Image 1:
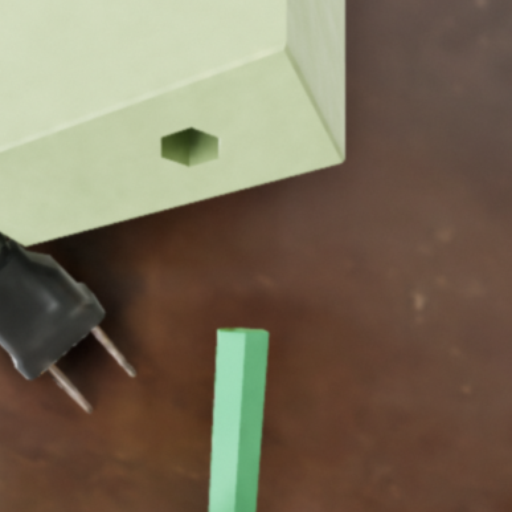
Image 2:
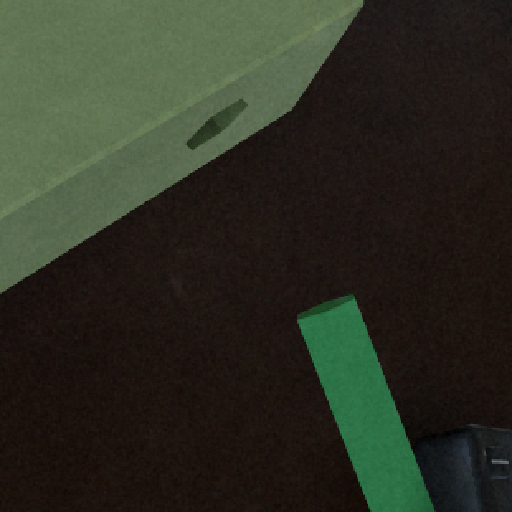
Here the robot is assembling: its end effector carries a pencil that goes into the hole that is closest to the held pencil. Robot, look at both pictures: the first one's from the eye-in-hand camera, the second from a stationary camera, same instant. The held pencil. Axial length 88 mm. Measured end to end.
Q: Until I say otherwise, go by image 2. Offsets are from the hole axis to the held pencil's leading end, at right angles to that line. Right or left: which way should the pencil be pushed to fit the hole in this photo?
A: It should be pushed to the right.

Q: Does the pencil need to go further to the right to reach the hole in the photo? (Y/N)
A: Y

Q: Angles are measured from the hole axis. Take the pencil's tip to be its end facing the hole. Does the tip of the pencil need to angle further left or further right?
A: Further left

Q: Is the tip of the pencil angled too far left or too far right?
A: Too far right

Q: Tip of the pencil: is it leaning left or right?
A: Right.

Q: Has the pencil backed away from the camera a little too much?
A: Yes

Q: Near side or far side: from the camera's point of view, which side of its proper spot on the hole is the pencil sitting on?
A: Far side

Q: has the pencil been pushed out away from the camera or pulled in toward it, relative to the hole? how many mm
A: pushed out away from the camera, 11.5 mm

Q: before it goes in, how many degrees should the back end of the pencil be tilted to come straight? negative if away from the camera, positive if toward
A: +11°

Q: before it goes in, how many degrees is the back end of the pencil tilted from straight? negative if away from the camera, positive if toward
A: -11°
